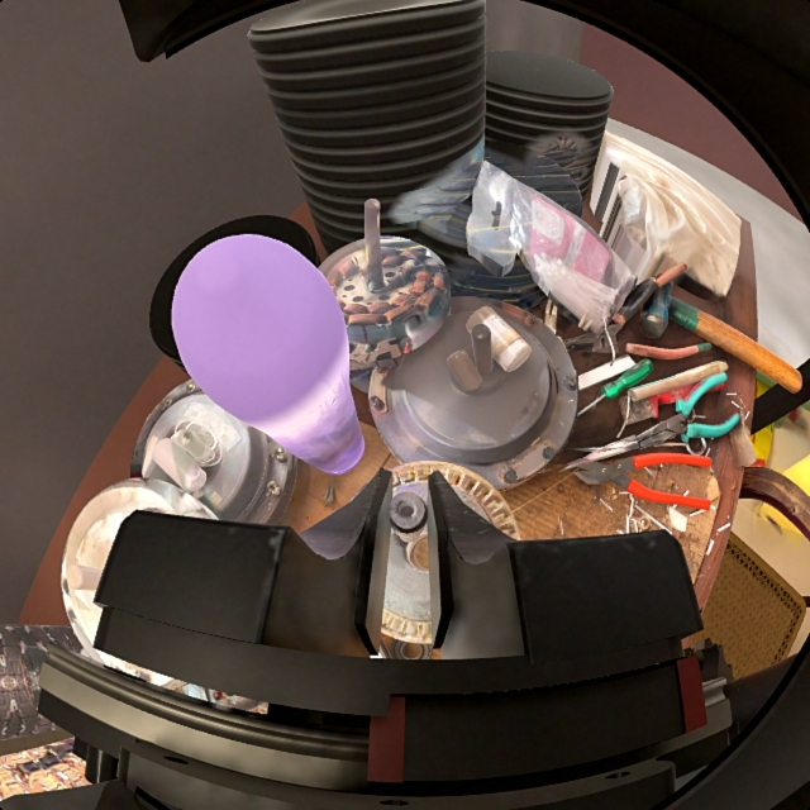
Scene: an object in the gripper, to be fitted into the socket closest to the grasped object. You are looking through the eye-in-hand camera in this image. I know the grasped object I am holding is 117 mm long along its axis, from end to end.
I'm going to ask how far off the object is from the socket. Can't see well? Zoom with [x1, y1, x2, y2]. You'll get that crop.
[340, 430, 490, 580]
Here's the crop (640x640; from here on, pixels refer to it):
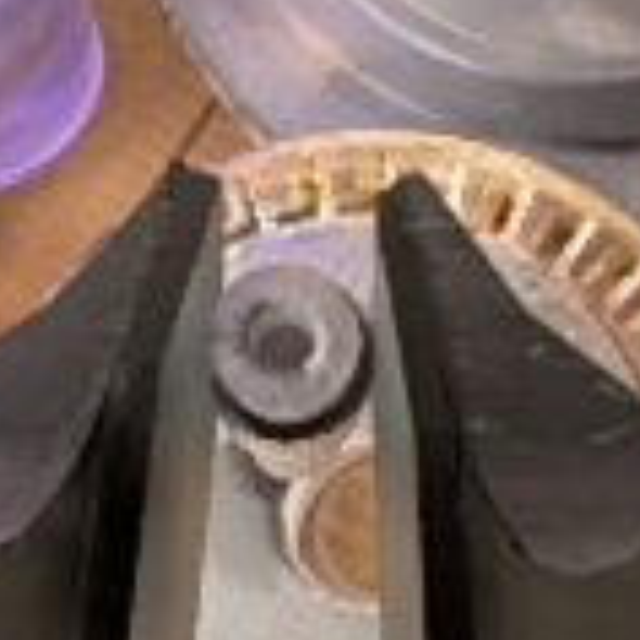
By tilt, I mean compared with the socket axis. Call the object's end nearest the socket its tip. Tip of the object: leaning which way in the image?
Left
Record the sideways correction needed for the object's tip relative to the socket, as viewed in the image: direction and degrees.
Right, 4.6°
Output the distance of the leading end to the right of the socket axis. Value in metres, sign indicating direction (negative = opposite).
-0.0096
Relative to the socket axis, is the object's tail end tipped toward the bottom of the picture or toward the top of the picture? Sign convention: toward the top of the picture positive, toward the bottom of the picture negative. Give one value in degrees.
-0.8
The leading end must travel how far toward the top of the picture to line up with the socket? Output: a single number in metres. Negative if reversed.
-0.0123
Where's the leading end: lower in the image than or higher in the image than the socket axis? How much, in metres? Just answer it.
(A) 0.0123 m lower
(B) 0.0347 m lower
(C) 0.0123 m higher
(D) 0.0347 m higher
C
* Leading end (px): [295, 433]
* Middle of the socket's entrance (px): [368, 520]
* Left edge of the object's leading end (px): [246, 433]
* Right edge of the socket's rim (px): [457, 518]
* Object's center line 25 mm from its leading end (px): [293, 421]
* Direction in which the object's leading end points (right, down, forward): [0.02, 0.38, 0.93]
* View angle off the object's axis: 3.7°
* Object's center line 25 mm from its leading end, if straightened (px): [278, 418]
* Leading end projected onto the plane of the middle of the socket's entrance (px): [306, 443]
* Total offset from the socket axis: 0.0156 m
